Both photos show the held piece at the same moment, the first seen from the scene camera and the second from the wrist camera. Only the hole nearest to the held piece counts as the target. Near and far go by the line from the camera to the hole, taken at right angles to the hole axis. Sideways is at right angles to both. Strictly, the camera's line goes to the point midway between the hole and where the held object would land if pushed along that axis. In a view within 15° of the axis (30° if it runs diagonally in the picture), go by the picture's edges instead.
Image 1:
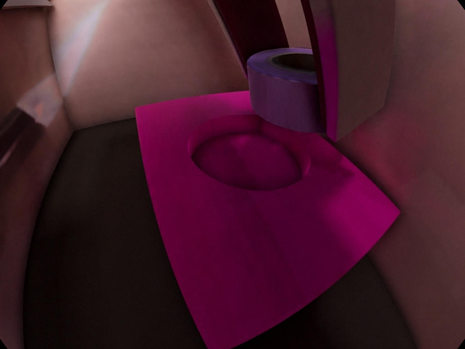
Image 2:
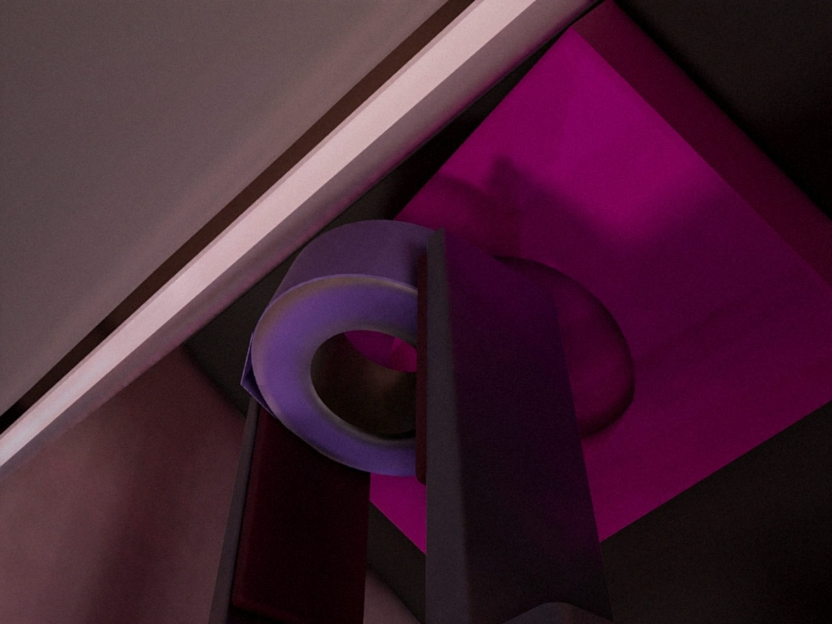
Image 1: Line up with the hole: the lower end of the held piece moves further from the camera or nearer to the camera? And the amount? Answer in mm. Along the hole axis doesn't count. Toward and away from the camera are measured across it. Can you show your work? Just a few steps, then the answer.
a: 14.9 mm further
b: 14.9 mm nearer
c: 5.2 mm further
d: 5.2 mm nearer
Image 1: leading end at (304, 99), hole at (251, 141)
Image 2: leading end at (390, 323), hole at (504, 367)
Let g be the gap along the axis, d the offset away from image 1's camera, and s the offset to the right in image 1
s ≈ 16.7 mm
In image 1 it looks 21.3 mm out along the axis: 0.84 g + 0.54 d - 0.07 s = 21.3
In image 2 it looks -21.5 mm across the axis (right is positive): -0.85 d - 0.53 s = -21.5
Solving: g = 17.2 mm, d = 14.9 mm
=> b
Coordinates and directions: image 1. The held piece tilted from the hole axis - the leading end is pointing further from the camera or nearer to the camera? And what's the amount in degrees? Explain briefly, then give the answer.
If it were straight, the held piece would be seen about 72° from end-on
It's seen about 63° from end-on
Its rear end leans 72 - 63 = 9° nearer to the camera, so its leading end points further from the camera
=> further, 9°
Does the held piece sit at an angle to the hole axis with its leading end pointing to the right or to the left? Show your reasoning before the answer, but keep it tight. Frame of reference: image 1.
Leading end at (304, 99)
10 mm back along its center line: (306, 76)
If it were straight, that would be at (310, 76)
The difference has a component of 4.5 px to the left
At about 2.57 px/mm, that's 4.5 / 2.57 = 1.8 mm
Its rear end leans asin(1.8 / 10) = 10° that way, so its leading end points to the right
=> right
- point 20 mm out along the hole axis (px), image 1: (259, 93)
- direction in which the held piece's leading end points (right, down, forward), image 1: [0.13, 0.65, 0.75]
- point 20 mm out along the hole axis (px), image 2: (469, 420)
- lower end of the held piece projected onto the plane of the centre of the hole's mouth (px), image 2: (426, 285)
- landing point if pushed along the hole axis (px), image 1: (294, 133)
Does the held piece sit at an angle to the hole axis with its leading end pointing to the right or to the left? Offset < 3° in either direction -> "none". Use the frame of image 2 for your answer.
left
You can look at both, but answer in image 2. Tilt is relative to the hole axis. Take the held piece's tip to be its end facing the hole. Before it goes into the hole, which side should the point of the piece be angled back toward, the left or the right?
It should be angled back toward the right.
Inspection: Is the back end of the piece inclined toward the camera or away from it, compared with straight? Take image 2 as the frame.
The back end is inclined 3° away from the camera.
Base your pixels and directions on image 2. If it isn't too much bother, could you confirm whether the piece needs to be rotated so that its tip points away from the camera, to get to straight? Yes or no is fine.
Yes
